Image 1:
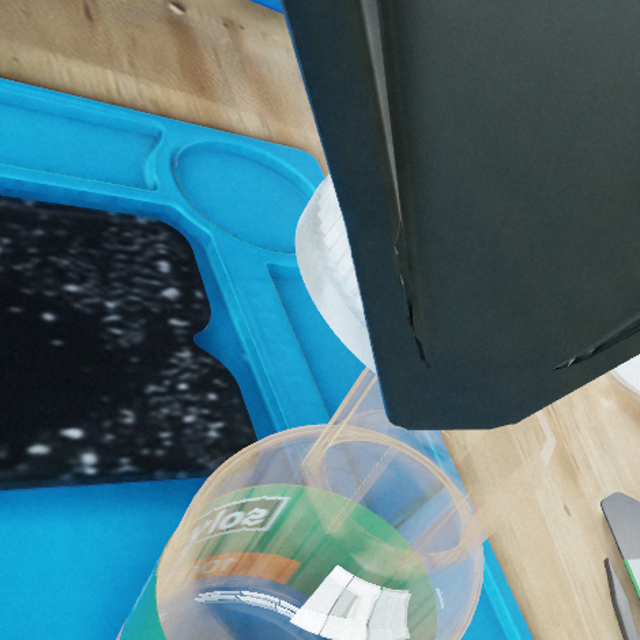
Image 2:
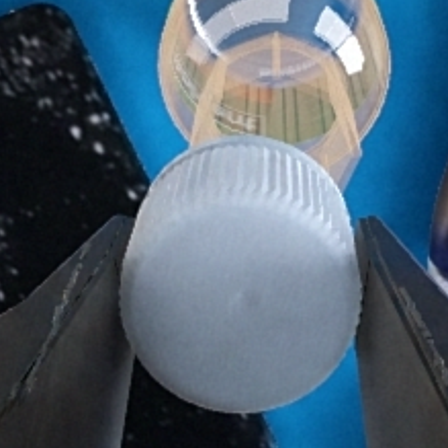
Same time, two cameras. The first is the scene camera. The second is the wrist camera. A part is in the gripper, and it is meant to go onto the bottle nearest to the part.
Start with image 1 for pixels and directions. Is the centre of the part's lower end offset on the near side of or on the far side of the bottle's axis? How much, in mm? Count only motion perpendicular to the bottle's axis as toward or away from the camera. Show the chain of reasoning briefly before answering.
Image 1: leading end at [432, 305], bottle at [467, 410]
Image 2: leading end at [243, 237], bottle at [274, 153]
Let g be the gap along the axis, d the offset away from image 1's camera, and s the offset to the right in image 1
s ≈ -10.3 mm
In image 1 it looks 7.0 mm out along the axis: 0.75 g + 0.66 d + 0.04 s = 7.0
In image 2 it looks -4.7 mm across the axis (right is positive): -0.89 d + 0.45 s = -4.7
Solving: g = 9.8 mm, d = 0.1 mm
So: 0.1 mm to the far side
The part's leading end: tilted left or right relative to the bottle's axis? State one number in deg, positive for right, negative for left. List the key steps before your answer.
Leading end at [432, 305]
10 mm back along its center line: [483, 249]
If it were straight, that would be at [474, 244]
The difference has a component of 9.9 px right
At about 9.93 px/mm, that's 9.9 / 9.93 = 1.0 mm
Its rear end leans asin(1.0 / 10) = 6° that way, so its leading end points left
So: -6
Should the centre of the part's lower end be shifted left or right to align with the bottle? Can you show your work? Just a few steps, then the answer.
Leading end at [432, 305], bottle at [467, 410]
Gap along the axis ≈ 9.8 mm
Pushed straight on, it lands at [396, 357]
Its miss has a component of 87.7 px left
Scale that way ≈ 8.48 px/mm
Offset = 87.7 / 8.48 = 10.3 mm
So: Right
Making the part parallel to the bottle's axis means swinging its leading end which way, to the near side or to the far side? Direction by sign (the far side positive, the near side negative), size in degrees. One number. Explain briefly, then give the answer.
If it were straight, the part would be seen about 53° from end-on
It's seen about 55° from end-on
Its rear end leans 55 - 53 = 2° to the far side, so its leading end points to the near side
So: 2
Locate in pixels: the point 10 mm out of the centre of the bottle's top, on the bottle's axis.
[506, 361]
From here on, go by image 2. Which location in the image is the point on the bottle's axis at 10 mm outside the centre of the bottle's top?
[275, 181]
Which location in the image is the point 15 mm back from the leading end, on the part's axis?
[240, 280]
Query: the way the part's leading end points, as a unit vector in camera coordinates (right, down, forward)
[0.03, -0.23, 0.97]
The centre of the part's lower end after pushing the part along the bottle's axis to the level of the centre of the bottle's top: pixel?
[245, 207]
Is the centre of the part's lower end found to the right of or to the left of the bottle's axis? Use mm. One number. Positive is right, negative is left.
-4.4
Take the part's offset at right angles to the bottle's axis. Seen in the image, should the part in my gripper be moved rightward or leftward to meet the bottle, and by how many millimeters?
Rightward, 4.4 mm
